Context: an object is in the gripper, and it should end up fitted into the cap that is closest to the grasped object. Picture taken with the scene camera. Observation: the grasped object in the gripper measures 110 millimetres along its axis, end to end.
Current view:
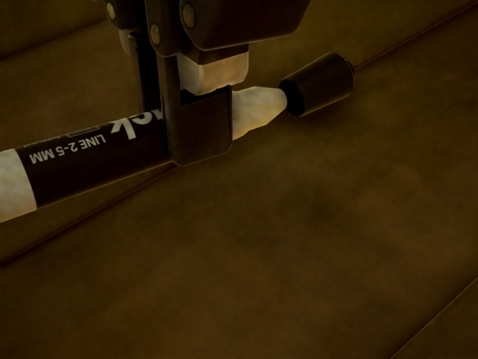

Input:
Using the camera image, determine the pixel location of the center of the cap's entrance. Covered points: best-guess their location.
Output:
(291,97)
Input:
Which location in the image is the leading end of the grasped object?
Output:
(280,99)
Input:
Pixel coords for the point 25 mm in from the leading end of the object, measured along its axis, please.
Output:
(224,116)
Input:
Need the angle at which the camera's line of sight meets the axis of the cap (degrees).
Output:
59°
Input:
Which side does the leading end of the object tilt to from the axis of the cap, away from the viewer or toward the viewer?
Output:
away
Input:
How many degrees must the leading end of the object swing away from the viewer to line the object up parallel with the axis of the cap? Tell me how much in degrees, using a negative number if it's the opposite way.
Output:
-6
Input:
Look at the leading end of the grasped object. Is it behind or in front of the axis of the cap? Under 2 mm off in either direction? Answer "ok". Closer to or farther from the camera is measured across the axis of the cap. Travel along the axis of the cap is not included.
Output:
behind
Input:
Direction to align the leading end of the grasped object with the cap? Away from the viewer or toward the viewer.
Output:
toward
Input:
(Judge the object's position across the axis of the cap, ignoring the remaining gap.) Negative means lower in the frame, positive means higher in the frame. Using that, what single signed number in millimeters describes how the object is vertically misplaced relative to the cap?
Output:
+1 mm
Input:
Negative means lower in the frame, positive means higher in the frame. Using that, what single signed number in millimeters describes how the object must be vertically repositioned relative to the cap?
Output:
-1 mm
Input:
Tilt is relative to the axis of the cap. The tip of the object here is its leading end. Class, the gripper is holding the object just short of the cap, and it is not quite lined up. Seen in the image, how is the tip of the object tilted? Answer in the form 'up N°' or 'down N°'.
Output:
down 7°
